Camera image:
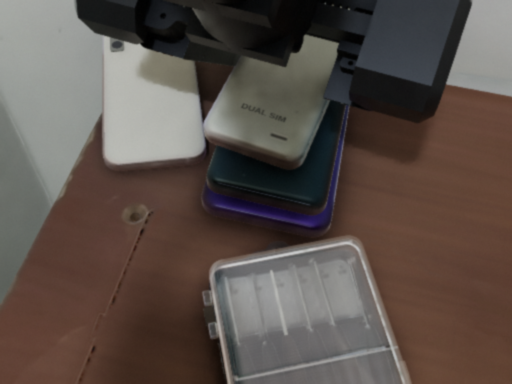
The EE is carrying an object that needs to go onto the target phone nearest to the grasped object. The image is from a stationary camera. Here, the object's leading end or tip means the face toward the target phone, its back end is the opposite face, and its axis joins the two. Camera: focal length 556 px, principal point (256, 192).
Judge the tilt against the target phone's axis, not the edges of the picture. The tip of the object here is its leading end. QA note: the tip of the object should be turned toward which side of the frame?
Left
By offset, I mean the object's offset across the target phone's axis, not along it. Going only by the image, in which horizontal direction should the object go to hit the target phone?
Rightward
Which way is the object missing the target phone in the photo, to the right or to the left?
It's missing it to the left.
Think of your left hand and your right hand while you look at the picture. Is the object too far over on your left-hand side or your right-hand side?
It's too far over on the left-hand side.
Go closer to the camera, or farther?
Closer.
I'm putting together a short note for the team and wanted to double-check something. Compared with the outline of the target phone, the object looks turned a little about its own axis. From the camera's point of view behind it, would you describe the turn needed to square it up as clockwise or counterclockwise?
Counterclockwise
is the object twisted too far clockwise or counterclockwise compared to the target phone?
clockwise
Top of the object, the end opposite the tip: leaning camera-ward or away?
Camera-ward
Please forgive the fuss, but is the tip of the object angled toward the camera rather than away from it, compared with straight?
No
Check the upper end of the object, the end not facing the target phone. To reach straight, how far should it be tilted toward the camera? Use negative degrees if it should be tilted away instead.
-4.3°
